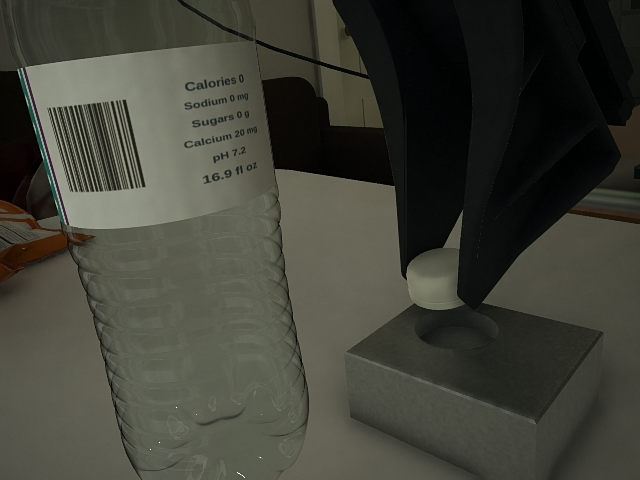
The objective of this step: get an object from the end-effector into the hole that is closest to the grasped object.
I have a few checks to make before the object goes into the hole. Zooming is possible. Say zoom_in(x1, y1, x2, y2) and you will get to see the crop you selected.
zoom_in(360, 190, 560, 390)
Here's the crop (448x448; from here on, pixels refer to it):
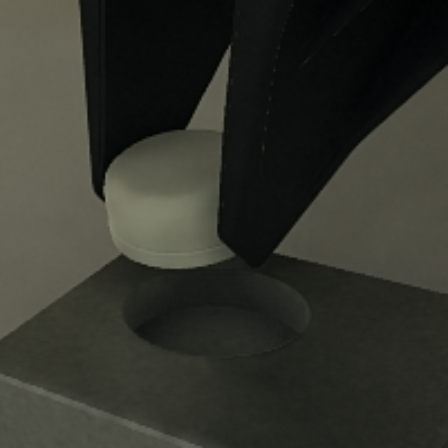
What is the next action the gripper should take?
Tilt the object's rear end 7 degrees right and 9 degrees away from the camera, pivoting on its leading end. Shift the object 0.39 cm right and 2.00 cm towards the camera. Then push it straight in.
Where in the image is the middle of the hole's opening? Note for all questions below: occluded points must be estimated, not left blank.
(214, 309)
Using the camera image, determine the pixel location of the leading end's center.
(189, 222)
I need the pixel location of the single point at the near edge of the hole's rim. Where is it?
(216, 357)
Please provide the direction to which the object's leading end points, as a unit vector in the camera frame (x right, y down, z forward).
[0.25, 0.87, 0.43]
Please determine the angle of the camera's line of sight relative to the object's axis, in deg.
57
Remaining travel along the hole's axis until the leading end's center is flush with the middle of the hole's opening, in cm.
0.69 cm
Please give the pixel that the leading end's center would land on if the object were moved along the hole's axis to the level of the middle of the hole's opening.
(190, 256)
